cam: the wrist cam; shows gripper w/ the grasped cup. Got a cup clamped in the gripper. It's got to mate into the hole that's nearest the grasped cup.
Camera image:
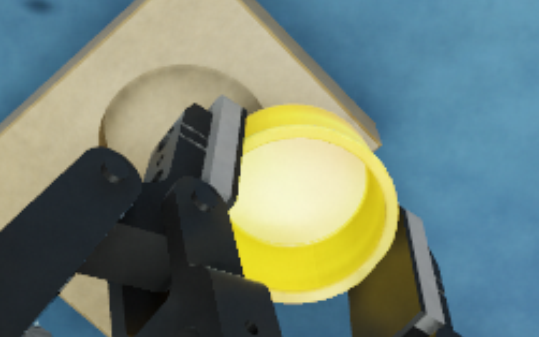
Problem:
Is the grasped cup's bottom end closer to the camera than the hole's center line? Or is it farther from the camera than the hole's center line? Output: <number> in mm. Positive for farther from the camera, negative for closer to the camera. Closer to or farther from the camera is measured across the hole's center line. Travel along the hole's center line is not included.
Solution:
+2

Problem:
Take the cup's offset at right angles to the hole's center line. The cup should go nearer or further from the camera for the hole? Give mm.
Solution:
Nearer, 2 mm.

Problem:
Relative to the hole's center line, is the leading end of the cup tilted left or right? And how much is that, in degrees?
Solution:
Left, 0.5°

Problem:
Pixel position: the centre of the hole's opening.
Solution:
(185, 145)

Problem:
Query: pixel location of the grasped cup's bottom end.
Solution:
(291, 177)

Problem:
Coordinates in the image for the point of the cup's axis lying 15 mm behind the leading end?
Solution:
(295, 209)

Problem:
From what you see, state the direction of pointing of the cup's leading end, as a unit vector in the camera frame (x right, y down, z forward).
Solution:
[-0.02, -0.30, 0.95]

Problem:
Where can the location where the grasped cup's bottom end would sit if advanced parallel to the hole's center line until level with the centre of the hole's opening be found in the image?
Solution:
(288, 153)

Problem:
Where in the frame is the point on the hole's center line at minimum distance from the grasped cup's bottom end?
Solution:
(182, 169)
